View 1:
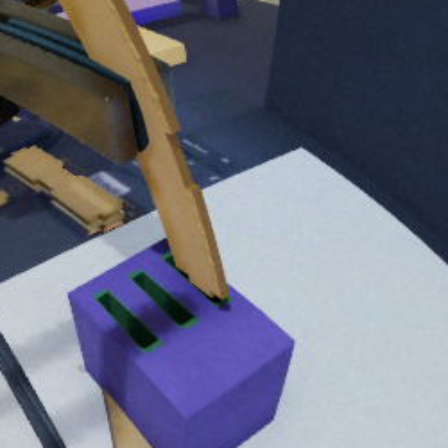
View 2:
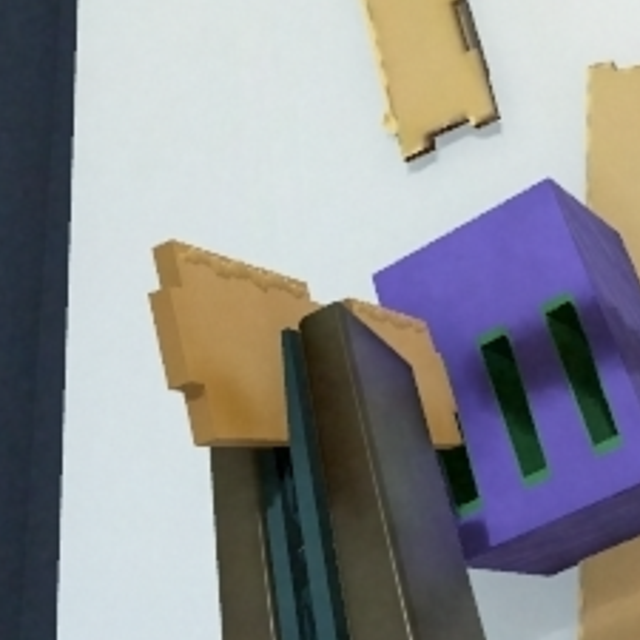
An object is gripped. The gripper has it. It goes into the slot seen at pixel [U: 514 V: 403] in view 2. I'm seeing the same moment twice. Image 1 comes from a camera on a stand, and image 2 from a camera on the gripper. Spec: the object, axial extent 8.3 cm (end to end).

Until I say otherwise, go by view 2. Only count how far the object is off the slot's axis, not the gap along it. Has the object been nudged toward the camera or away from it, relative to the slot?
Away from it
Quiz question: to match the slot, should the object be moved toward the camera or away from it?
Toward it
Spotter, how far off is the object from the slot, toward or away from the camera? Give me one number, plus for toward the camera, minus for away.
-12.3 mm
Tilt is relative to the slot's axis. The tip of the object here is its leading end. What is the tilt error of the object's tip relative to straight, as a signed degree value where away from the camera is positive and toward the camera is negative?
+13°
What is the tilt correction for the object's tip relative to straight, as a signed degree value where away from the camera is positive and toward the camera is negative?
-13°
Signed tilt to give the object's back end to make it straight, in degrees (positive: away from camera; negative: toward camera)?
+13°
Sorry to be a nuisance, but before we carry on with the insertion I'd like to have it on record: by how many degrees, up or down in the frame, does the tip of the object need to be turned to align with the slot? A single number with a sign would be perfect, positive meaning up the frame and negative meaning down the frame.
-3°
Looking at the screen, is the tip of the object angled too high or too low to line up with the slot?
Too high
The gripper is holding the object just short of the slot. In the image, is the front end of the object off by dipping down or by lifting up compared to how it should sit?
up
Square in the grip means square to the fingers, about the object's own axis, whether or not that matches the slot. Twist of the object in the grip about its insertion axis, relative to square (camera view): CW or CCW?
CW
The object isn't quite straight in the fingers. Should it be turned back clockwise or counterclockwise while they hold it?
It should be turned back counterclockwise, 4 degrees.
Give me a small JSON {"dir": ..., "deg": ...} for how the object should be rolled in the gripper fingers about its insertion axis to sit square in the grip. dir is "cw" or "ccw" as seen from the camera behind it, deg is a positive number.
{"dir": "ccw", "deg": 4}
